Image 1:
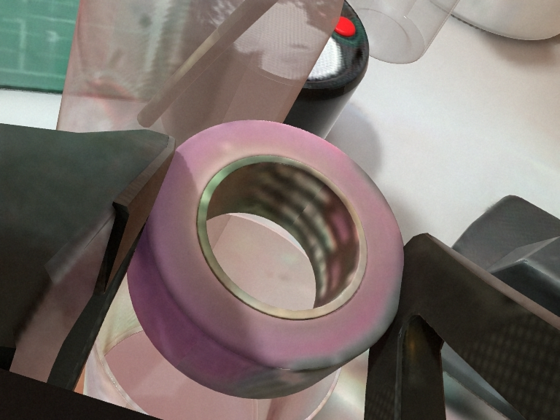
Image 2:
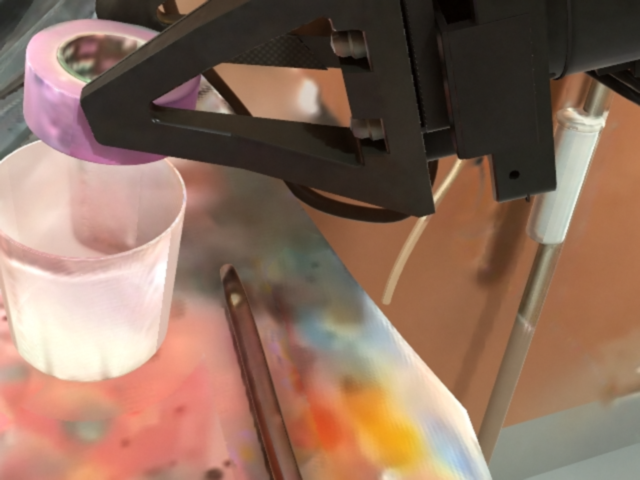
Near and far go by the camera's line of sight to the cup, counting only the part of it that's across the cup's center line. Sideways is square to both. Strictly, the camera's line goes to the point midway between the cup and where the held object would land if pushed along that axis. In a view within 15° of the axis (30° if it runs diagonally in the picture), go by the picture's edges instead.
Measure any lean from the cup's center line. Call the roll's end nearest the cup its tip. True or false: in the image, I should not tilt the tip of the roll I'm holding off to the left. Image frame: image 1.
True
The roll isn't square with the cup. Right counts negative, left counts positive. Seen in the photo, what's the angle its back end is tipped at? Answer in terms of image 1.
-4°
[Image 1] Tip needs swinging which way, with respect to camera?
Toward the camera.
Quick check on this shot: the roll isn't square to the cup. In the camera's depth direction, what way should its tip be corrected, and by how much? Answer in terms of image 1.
Toward the camera, 5°
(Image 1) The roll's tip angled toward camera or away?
away
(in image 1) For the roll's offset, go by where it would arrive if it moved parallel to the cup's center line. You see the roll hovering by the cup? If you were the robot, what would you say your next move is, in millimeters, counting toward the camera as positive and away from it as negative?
-6.6 mm
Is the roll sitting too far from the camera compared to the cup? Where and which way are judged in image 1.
No
